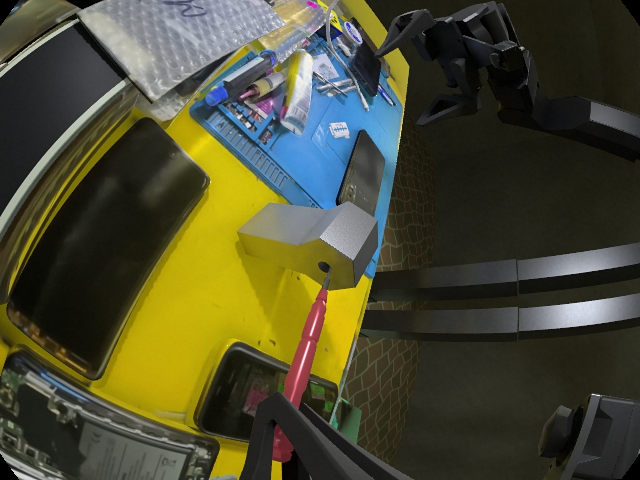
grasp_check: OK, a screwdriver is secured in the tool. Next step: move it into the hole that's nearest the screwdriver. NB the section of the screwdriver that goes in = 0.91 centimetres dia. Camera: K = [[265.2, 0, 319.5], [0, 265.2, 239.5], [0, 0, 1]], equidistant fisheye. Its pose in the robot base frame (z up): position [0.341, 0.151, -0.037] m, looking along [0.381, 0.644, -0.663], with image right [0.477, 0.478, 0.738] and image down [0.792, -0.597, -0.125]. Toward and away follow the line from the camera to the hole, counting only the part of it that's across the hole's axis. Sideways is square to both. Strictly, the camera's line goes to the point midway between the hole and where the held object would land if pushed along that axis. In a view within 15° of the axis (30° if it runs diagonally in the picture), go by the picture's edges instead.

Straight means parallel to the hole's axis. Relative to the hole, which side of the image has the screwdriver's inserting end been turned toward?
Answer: Left

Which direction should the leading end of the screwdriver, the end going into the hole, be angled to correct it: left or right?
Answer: right

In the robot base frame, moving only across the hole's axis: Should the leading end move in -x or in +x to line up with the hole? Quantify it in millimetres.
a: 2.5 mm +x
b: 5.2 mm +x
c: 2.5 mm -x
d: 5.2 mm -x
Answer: a

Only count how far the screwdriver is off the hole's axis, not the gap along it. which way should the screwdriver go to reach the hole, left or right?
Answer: left

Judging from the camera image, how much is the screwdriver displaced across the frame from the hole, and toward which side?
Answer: 3.1 mm toward the right

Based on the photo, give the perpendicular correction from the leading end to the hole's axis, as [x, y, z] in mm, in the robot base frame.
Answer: [2.5, 0.0, -8.8]

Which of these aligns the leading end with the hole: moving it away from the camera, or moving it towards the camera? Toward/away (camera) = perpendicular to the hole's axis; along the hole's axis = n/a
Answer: Away

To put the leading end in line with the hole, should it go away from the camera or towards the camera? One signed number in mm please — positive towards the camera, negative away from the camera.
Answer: -8.6

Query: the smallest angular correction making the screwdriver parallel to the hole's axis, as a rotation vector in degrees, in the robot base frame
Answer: [10, 0, -11]

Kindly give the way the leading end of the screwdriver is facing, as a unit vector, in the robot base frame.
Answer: [-0.18, 0.97, -0.17]

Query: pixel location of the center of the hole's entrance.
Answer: (324, 267)

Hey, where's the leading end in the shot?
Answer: (331, 266)

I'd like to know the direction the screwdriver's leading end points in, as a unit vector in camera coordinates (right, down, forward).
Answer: [0.25, -0.70, 0.67]

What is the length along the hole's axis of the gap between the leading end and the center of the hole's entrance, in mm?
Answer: 2.6

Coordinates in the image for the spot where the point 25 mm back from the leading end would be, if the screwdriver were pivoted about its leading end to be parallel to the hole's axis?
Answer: (312, 293)

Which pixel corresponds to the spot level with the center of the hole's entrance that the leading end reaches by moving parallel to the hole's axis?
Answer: (332, 263)

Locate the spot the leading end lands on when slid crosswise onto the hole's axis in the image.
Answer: (322, 269)

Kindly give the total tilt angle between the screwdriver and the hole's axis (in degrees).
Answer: 15
